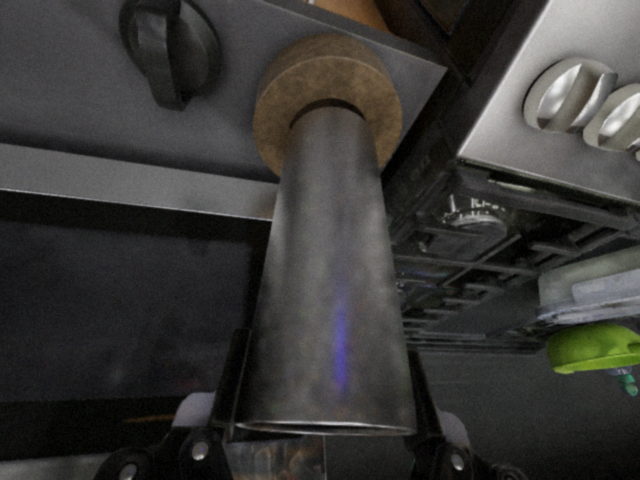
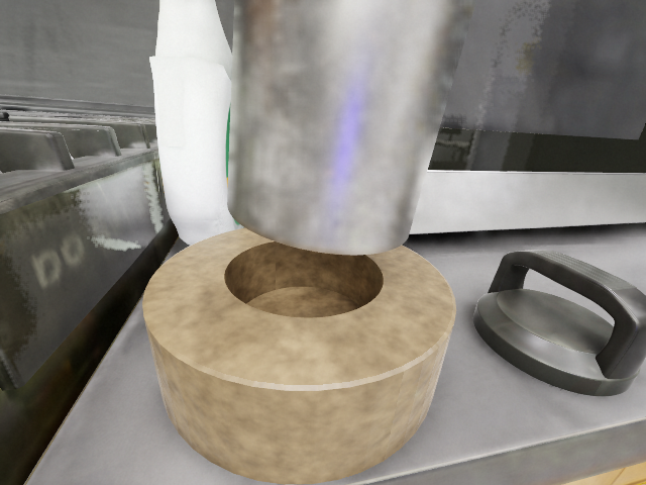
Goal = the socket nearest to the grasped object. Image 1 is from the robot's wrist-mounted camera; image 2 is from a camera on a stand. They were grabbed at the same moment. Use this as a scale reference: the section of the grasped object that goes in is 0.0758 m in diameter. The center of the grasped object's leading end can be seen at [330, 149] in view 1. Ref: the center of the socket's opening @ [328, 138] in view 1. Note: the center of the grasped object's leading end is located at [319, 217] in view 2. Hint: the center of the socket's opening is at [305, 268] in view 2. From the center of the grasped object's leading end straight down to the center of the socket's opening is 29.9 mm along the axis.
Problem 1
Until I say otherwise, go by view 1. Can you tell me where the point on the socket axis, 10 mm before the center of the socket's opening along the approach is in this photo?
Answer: [328, 145]
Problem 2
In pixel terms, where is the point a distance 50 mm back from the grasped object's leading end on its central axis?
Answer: [329, 188]
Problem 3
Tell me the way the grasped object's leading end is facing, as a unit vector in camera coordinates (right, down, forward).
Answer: [0.04, -0.79, 0.61]
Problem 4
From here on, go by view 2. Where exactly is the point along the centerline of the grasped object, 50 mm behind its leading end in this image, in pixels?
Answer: [340, 87]
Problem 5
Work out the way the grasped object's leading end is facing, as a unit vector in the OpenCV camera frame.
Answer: [-0.16, 0.91, 0.38]
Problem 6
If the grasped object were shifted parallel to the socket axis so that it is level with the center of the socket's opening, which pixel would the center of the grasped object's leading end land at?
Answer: [316, 278]
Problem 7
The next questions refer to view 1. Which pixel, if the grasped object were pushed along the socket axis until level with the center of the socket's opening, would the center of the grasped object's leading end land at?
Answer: [327, 128]
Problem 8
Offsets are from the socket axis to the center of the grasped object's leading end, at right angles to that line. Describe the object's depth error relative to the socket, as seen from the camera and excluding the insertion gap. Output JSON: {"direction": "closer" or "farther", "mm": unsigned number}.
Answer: {"direction": "closer", "mm": 10.2}
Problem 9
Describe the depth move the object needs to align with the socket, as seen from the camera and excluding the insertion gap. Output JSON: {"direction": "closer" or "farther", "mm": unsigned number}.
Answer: {"direction": "farther", "mm": 10.2}
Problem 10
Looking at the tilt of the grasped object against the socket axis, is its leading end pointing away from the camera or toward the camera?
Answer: away
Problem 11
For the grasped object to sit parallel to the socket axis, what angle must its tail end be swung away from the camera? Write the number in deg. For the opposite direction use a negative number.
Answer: 4
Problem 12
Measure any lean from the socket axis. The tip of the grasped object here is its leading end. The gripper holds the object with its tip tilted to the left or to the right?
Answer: The tip is tilted to the right.
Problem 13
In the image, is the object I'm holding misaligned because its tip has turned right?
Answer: Yes
